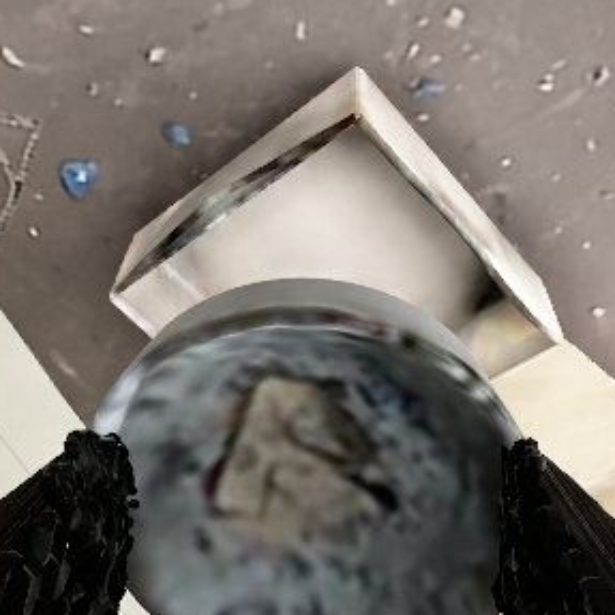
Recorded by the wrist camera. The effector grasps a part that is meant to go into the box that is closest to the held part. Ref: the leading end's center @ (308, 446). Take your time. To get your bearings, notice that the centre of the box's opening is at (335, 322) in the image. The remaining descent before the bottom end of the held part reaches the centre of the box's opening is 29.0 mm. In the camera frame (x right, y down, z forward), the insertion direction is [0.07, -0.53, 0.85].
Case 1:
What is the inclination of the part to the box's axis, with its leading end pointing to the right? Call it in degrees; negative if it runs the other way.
0
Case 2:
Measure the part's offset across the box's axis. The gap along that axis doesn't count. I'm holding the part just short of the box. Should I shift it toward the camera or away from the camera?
I should shift it away from the camera.
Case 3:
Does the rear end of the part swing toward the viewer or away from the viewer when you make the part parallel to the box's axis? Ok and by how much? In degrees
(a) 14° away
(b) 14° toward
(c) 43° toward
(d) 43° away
a
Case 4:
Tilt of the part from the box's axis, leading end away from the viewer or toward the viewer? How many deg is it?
14° away
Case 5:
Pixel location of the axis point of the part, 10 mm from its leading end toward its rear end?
(305, 496)
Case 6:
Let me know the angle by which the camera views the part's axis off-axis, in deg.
35
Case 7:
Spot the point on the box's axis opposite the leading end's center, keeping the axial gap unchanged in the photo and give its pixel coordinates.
(331, 467)
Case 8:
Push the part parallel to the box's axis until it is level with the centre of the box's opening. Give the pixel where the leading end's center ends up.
(316, 303)
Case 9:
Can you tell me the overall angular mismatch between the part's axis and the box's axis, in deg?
14
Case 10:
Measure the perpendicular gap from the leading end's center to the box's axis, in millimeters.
5
